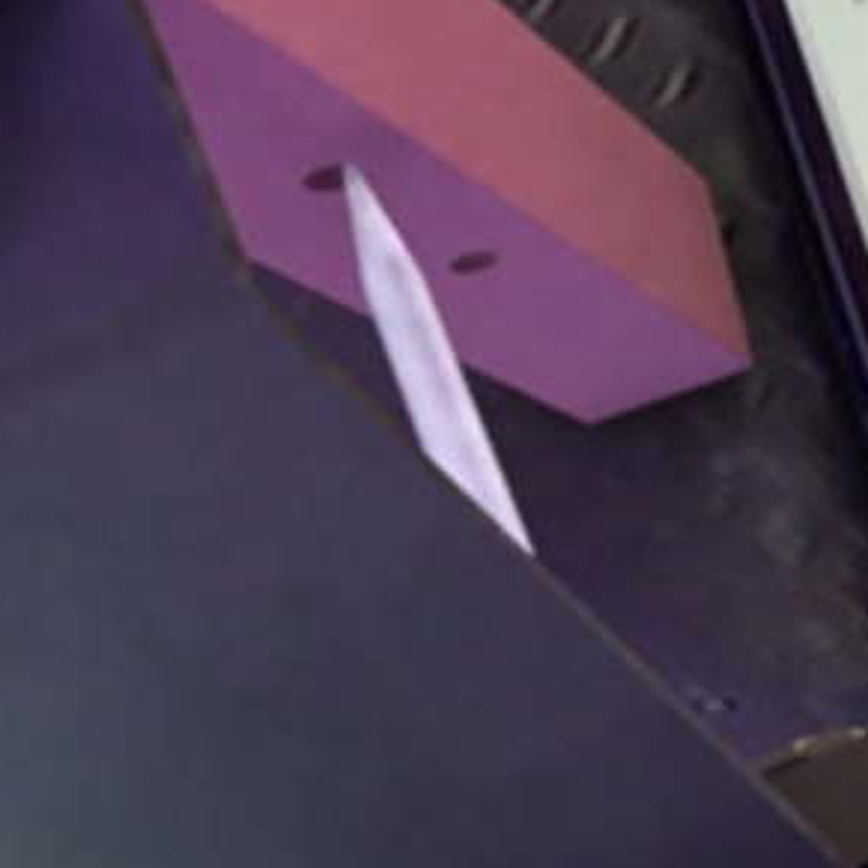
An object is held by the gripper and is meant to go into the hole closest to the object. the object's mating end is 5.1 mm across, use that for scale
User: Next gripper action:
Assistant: Tilt the object's back end 6° left and 21° away from the camera, pivoting on its leading end. Move the object 0.21 cm left and 0.92 cm away from the camera. Then slide it straight in.
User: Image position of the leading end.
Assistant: [348, 165]
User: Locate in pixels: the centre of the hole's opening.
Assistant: [331, 178]
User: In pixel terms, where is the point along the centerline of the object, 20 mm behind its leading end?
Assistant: [396, 290]
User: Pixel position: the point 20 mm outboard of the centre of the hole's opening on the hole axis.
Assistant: [365, 337]
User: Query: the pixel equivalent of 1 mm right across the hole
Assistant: 8.6
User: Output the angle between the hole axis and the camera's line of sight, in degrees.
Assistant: 65
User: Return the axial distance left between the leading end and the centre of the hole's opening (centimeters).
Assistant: 0.31
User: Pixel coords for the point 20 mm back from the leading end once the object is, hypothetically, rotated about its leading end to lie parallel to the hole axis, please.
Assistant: [383, 330]
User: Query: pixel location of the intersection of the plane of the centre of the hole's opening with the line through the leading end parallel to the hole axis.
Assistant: [342, 140]
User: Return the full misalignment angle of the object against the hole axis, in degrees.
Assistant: 22
